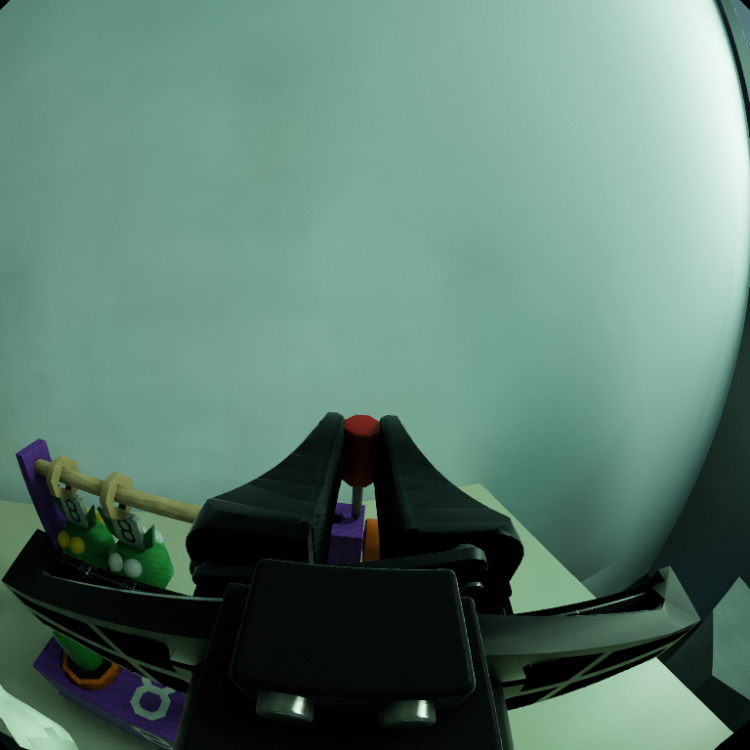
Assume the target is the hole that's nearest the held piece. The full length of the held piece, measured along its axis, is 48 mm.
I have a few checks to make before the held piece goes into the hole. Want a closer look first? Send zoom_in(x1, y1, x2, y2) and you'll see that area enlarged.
zoom_in(310, 430, 410, 530)
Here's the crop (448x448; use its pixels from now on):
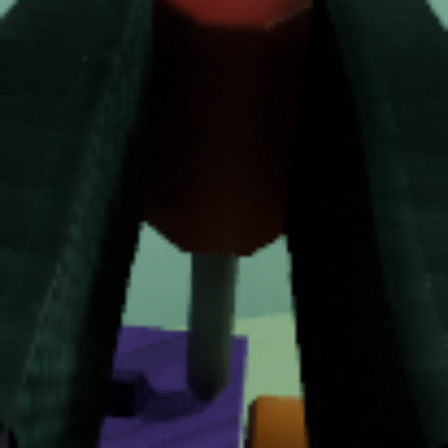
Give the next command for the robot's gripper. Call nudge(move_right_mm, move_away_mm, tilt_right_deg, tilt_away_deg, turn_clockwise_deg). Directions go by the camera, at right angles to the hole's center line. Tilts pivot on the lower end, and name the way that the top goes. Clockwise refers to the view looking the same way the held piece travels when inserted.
nudge(-8.5, 0.3, 1, 9, 0)
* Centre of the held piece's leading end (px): (206, 395)
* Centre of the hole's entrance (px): (114, 392)
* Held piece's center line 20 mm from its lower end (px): (216, 243)
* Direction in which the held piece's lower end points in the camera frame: [-0.08, 0.89, 0.44]
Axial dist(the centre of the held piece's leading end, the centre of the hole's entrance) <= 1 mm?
Yes
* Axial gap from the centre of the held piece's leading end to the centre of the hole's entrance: 1 mm
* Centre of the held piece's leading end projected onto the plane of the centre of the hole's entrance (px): (205, 400)
